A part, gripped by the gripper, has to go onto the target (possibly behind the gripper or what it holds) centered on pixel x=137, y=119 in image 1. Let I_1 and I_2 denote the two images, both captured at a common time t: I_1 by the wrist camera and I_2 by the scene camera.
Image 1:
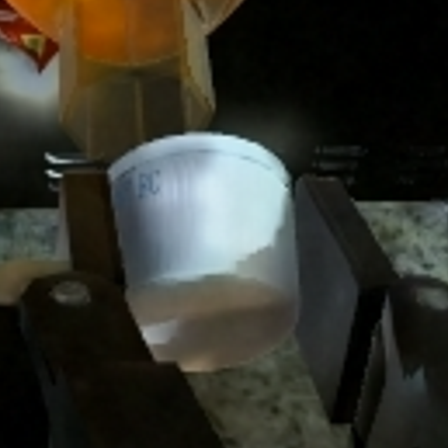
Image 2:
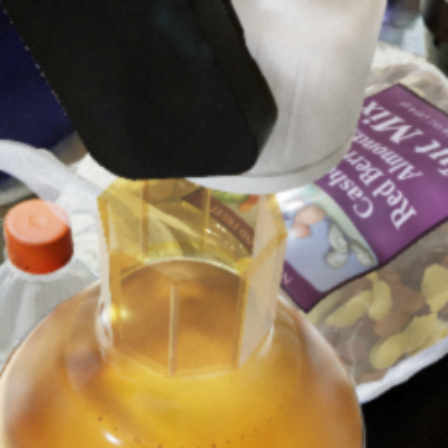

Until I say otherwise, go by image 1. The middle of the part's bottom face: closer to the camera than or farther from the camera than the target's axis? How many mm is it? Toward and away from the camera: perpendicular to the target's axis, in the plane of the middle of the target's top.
4.2 mm farther
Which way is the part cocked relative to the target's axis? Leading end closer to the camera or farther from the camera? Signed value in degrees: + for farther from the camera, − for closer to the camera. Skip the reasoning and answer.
-1
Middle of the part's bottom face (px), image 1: [194, 195]
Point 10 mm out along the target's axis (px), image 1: [141, 165]
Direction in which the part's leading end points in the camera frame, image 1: [0.04, -0.82, 0.57]
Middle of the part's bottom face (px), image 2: [241, 103]
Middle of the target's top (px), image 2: [193, 215]
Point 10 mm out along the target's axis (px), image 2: [196, 161]
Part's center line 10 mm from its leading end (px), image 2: [249, 42]
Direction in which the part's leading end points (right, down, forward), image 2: [-0.20, 0.54, 0.82]
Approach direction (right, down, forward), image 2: [-0.17, 0.58, 0.80]
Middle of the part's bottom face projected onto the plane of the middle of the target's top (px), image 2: [233, 179]
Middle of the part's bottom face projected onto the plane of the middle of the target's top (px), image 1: [186, 131]
